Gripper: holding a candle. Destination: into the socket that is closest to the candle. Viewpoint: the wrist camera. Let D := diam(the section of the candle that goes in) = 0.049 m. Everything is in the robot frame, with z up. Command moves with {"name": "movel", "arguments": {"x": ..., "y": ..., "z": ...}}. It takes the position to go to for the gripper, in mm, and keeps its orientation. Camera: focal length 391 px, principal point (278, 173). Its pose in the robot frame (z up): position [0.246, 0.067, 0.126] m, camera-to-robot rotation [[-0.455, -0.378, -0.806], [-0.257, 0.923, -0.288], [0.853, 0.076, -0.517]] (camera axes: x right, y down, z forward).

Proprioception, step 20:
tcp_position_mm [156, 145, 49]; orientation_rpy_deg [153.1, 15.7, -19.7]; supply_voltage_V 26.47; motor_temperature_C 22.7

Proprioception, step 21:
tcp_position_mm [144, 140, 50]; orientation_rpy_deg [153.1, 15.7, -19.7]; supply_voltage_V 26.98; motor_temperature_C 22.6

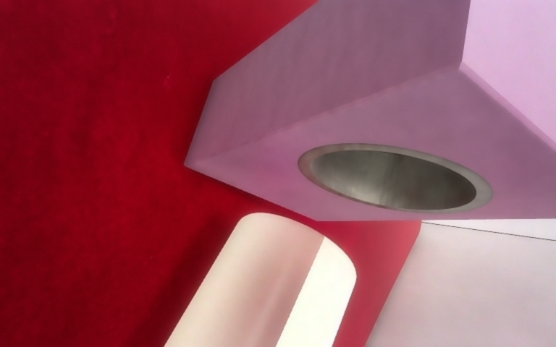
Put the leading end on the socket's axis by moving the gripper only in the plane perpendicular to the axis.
{"name": "movel", "arguments": {"x": 159, "y": 140, "z": 84}}
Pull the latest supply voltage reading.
26.98 V
